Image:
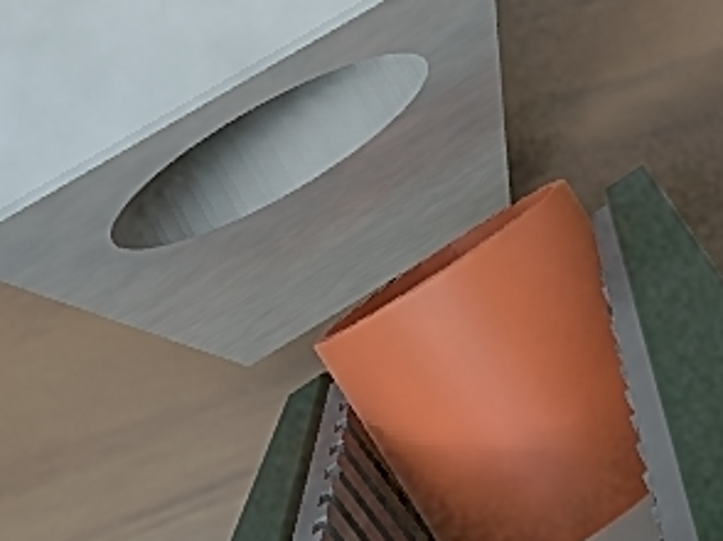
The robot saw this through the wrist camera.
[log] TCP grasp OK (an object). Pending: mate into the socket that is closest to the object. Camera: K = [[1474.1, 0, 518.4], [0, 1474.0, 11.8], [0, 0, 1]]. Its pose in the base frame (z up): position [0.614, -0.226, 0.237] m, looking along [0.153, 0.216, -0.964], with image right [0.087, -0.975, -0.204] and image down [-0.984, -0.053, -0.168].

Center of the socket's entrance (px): (275, 154)
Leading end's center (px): (439, 259)
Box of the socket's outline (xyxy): [110, 53, 428, 249]
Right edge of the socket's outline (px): (428, 65)
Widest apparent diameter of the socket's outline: 360 px
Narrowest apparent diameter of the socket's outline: 92 px
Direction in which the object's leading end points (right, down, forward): [-0.54, -0.84, 0.05]
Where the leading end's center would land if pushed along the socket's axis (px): (380, 159)
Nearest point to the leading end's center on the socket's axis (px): (343, 272)

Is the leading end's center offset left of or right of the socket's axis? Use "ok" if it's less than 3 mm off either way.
Right

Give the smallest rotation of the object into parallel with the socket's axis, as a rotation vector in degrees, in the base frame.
[-7, 9, 1]

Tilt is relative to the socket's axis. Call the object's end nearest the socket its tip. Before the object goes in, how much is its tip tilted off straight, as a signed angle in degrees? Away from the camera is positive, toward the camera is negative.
-11.6°

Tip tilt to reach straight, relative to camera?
11.6° away from the camera.

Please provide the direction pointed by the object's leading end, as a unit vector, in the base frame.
[0.79, 0.58, 0.20]

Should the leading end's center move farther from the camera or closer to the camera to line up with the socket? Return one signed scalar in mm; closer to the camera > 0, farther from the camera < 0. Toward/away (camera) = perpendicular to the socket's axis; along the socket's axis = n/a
21

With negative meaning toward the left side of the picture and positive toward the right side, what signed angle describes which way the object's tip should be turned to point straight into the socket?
+2.1°

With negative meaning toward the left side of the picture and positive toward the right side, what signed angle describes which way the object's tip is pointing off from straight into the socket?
-2.1°

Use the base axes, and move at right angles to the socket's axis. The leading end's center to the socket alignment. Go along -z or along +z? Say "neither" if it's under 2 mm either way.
+z
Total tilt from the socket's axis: 11.8°
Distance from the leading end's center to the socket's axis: 22 mm
